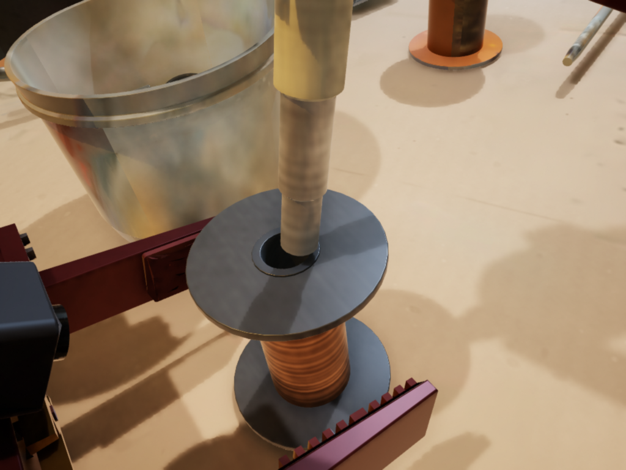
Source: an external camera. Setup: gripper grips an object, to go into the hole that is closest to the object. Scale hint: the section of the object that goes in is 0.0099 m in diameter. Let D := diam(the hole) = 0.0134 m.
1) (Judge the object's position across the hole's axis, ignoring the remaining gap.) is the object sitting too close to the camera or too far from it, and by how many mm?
too close to the camera, 2.8 mm
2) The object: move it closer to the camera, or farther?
Farther
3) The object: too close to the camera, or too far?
Too close
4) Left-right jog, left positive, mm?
3.7 mm
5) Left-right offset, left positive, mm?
-3.7 mm
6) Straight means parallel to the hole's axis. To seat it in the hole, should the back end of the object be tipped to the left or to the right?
left
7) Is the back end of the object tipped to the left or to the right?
right
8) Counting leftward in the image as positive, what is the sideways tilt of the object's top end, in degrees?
-10.6°
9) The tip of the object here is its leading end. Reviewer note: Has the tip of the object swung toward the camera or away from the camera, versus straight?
The tip has swung 3.4° toward the camera.
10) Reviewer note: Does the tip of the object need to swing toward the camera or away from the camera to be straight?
The tip needs to swing 3.4° away from the camera.
